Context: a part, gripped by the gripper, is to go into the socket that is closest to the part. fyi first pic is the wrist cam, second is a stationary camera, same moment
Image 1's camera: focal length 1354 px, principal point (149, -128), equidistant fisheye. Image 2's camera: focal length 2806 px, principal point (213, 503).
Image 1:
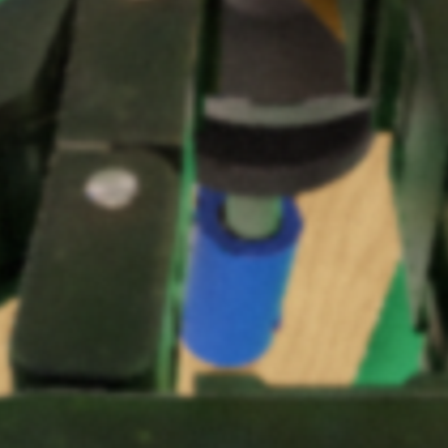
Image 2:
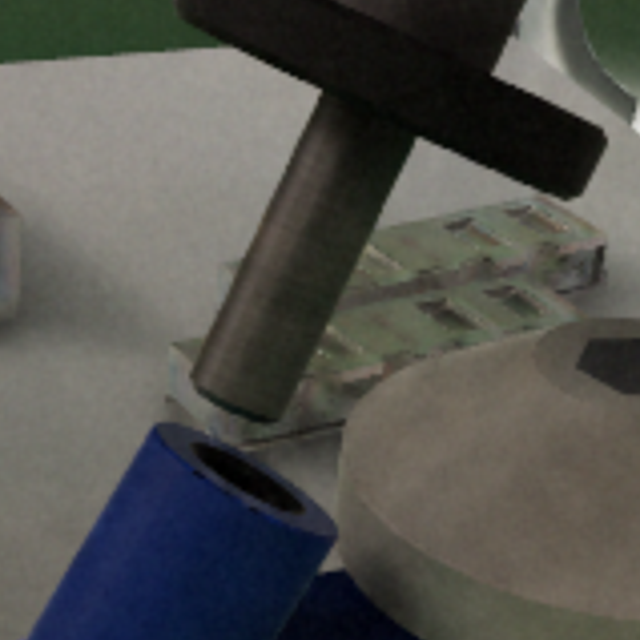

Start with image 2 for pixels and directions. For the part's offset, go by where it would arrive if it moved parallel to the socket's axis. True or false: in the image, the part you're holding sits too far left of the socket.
True
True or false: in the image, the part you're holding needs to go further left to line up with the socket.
False
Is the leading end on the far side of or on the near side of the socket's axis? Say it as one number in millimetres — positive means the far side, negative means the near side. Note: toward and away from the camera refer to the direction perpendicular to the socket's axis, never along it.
-3
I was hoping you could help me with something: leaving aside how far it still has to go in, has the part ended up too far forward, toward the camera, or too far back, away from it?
forward
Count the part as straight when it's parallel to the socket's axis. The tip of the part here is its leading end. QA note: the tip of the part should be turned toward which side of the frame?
Left
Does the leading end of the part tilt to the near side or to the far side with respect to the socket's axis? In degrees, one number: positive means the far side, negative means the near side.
-3
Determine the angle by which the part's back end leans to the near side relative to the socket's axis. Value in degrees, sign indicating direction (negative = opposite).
-3
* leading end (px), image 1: (252, 221)
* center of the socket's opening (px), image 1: (250, 217)
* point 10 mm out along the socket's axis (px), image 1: (259, 176)
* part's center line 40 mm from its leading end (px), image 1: (266, 32)
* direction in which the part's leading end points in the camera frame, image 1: [0.01, 0.81, 0.59]
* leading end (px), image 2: (231, 406)
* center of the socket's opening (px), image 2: (247, 479)
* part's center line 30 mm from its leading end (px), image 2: (401, 47)
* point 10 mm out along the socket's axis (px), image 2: (310, 370)
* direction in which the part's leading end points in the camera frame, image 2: [-0.42, 0.89, 0.18]
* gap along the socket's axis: 5 mm
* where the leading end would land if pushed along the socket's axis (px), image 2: (199, 462)
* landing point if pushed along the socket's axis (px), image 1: (248, 241)
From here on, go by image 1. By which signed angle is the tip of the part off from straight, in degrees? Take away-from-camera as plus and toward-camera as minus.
+2°
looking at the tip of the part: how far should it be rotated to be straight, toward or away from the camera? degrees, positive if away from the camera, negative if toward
-2°
